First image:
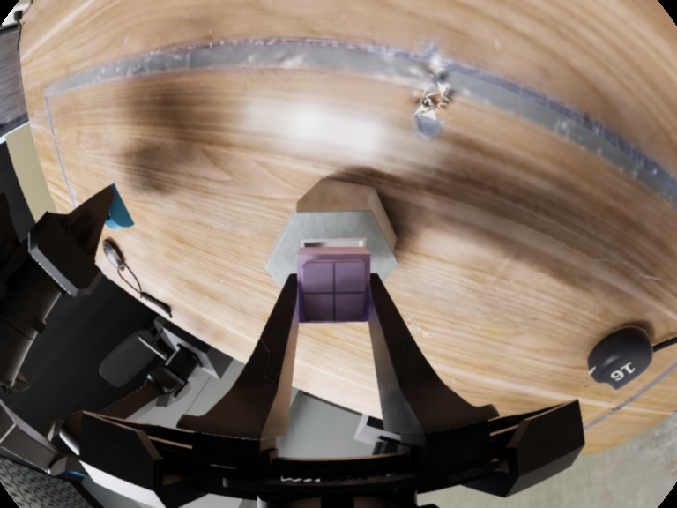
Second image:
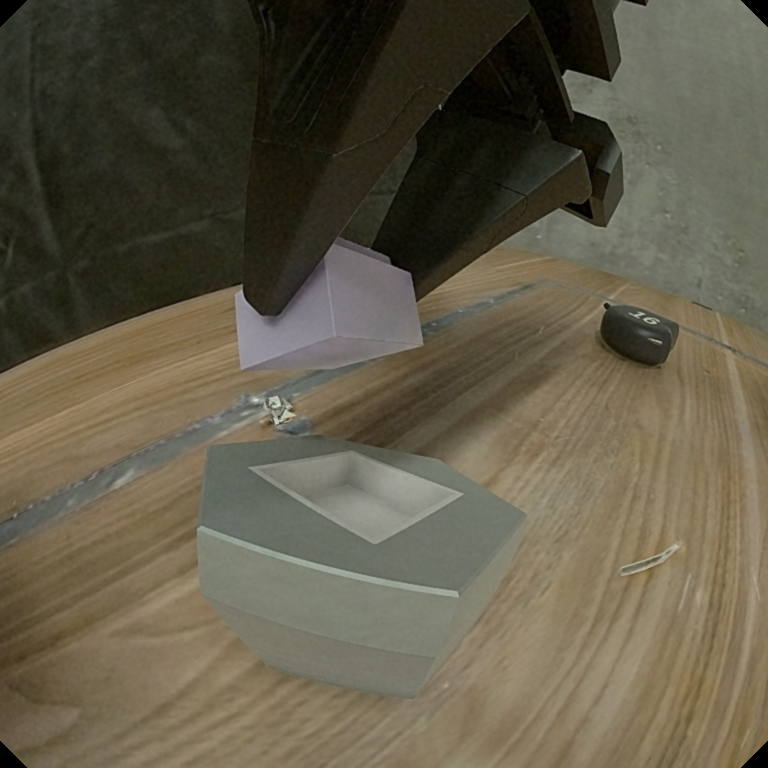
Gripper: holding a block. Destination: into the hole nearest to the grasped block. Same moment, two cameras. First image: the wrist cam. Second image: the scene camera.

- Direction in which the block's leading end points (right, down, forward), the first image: [-0.05, -0.18, 0.98]

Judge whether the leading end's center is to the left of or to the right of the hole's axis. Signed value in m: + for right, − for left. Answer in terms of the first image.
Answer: -0.0016
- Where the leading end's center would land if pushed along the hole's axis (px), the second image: (315, 469)
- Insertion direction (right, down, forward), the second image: [-0.18, 0.98, 0.10]
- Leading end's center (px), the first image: (332, 278)

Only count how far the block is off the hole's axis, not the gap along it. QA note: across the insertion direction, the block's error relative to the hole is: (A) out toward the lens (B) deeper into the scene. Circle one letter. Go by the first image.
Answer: A

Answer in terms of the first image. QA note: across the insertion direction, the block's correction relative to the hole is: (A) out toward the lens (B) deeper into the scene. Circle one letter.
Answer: B
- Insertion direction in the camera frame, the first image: [-0.12, -0.52, 0.85]
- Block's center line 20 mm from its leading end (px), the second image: (322, 278)
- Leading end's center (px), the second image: (333, 357)
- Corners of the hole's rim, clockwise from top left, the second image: (258, 469), (352, 452), (455, 493), (373, 536)
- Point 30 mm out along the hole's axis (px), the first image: (339, 298)

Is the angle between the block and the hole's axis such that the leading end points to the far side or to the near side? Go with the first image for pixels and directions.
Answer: Far side

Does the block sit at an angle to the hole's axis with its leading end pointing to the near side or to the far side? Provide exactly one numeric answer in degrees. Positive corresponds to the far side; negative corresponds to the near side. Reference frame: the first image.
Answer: 21.1
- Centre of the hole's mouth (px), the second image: (360, 484)
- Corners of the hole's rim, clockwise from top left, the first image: (304, 242), (363, 240), (359, 287), (306, 289)
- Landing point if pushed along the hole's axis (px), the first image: (327, 249)
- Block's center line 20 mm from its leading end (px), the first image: (334, 290)
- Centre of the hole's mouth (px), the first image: (333, 266)
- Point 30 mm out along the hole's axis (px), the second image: (382, 358)
